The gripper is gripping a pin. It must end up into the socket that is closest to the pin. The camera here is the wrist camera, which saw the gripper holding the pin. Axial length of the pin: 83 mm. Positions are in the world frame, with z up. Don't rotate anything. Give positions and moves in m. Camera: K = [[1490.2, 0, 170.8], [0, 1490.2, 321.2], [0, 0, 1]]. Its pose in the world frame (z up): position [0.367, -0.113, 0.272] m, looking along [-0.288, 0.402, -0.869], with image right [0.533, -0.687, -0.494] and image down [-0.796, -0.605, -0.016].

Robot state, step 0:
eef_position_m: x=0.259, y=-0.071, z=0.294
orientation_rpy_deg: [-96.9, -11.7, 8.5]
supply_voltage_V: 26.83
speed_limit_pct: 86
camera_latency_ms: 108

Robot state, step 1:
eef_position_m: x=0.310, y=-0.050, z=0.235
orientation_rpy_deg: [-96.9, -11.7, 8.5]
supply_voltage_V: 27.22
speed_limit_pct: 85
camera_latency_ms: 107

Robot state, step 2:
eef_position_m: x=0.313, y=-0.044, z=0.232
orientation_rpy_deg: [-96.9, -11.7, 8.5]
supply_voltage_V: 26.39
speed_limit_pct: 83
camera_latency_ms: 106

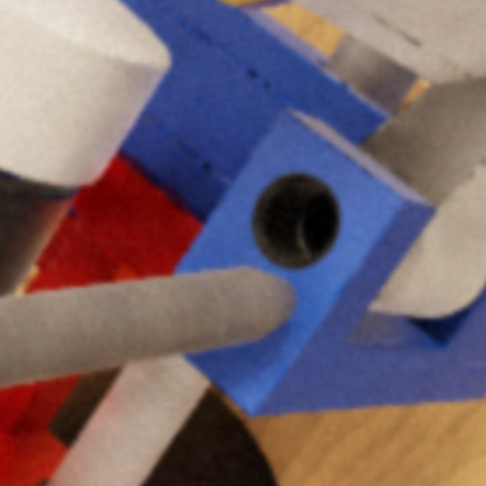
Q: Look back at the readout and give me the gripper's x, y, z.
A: x=0.313, y=-0.044, z=0.232

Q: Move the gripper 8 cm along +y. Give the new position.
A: x=0.313, y=0.036, z=0.232

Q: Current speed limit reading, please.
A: 83%
